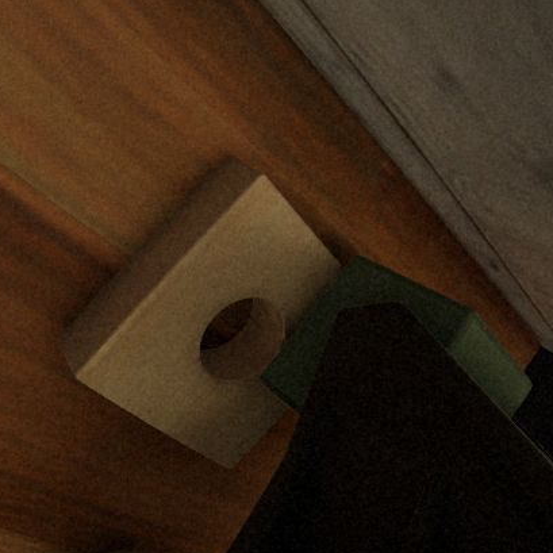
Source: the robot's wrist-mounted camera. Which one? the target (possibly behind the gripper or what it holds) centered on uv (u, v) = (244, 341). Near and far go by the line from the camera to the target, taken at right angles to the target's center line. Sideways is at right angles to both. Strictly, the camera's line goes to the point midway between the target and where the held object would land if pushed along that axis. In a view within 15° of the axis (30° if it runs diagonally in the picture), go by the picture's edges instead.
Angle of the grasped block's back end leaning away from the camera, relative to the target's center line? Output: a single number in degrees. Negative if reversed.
-4
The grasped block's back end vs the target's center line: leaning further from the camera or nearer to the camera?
Nearer
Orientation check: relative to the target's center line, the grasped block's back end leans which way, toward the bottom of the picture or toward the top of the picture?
Up
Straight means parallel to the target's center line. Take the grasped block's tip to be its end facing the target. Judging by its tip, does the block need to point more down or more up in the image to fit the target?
up
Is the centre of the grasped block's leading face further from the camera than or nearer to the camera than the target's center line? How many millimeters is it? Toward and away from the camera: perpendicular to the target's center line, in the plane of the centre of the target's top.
Further, 19.5 mm
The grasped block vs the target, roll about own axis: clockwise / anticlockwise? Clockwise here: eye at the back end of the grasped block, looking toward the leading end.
Anticlockwise
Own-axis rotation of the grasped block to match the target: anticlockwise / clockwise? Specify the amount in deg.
Clockwise, 2°
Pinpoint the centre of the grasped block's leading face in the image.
(348, 351)
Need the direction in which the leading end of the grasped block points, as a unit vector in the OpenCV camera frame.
[-0.61, -0.20, 0.76]
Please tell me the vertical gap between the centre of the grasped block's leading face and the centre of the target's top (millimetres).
2.4 mm
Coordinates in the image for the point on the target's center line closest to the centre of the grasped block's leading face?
(251, 348)
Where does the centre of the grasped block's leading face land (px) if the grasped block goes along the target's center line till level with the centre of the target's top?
(340, 345)
